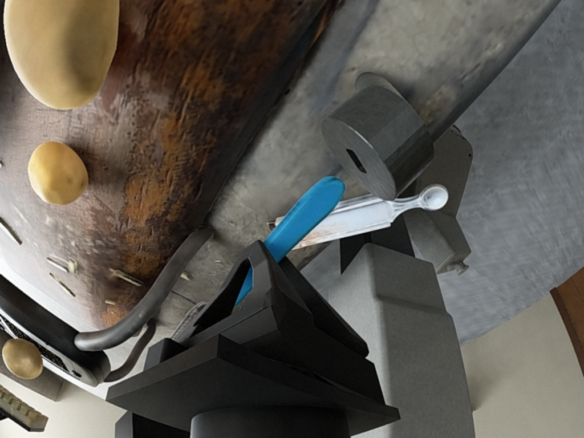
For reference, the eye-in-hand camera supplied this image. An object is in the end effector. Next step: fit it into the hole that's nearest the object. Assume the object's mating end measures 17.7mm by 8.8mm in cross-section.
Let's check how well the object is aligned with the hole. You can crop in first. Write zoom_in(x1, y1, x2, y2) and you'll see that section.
zoom_in(230, 100, 410, 280)
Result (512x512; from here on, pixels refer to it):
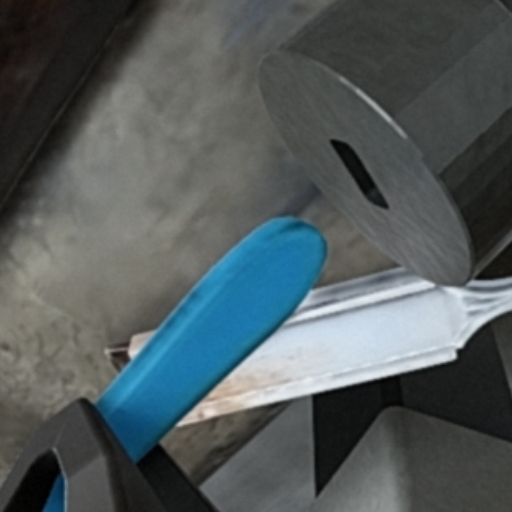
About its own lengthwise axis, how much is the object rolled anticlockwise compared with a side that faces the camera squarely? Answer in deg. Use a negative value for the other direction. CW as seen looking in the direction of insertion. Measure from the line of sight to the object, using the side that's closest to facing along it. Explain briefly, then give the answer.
Across its leading end, its midline runs from [300, 212] to [324, 242]
Square to the camera, that would run from [297, 212] to [328, 242]
So it's rolled about 28° clockwise
So: -28
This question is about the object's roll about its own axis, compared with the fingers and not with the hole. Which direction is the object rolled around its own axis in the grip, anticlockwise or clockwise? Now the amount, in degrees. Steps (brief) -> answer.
Across its leading end, its midline runs from [300, 212] to [324, 242]
Square in the fingers, that would run from [300, 212] to [324, 241]
So it's rolled about 2° anticlockwise
So: anticlockwise, 2°
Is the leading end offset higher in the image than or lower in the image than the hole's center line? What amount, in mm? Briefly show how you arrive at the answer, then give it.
Leading end at [312, 227], hole at [359, 174]
Gap along the axis ≈ 15.0 mm
Pushed straight in, it lands at [363, 181]
Its miss has a component of 8.0 px toward the bottom of the picture
Scale that way ≈ 4.77 px/mm
Offset = 8.0 / 4.77 = 1.7 mm
So: lower, 1.7 mm
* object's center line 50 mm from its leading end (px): [146, 404]
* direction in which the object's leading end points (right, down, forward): [0.69, -0.73, 0.02]
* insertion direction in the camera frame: [0.75, -0.67, 0.02]
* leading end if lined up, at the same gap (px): [308, 220]
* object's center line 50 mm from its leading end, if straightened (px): [131, 389]
